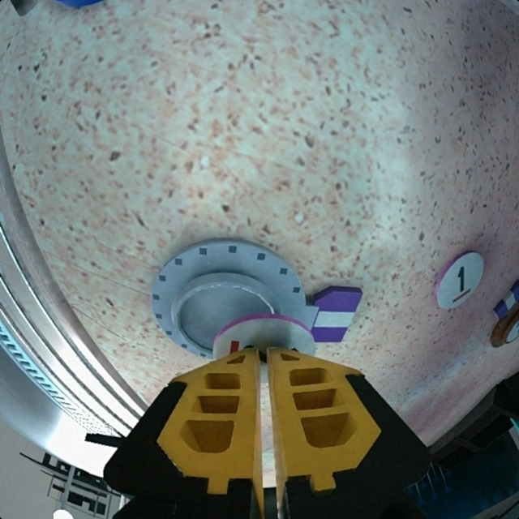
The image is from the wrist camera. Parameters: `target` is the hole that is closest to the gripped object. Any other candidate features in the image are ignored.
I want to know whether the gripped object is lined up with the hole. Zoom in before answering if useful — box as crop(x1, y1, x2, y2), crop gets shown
crop(90, 130, 410, 450)
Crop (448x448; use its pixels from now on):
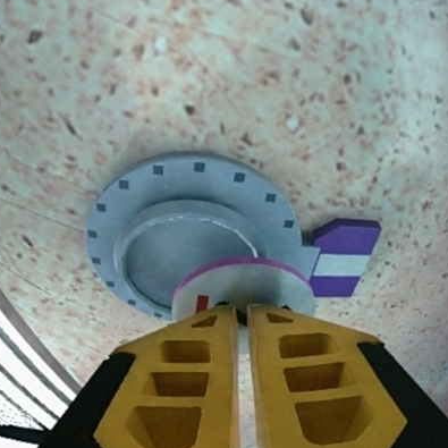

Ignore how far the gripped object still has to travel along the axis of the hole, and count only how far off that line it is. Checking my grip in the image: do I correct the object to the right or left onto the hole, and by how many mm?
Left, 16 mm

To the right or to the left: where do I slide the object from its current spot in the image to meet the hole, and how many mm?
To the left, 16 mm

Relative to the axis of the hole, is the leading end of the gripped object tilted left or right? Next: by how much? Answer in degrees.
right, 1 degree

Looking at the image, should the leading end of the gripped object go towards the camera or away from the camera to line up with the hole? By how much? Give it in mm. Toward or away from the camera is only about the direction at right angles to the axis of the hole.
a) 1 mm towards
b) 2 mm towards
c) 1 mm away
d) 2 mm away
a

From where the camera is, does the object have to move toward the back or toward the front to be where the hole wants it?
front

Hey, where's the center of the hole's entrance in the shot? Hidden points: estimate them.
(190, 274)

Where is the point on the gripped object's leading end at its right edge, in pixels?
(312, 305)

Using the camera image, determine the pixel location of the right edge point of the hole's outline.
(259, 273)

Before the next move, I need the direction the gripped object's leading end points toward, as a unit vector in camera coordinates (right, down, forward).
[-0.04, -0.49, 0.87]

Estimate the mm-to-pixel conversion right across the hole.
3.2

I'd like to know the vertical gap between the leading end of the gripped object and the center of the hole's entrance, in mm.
13 mm

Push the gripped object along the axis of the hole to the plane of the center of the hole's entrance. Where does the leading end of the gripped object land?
(240, 275)
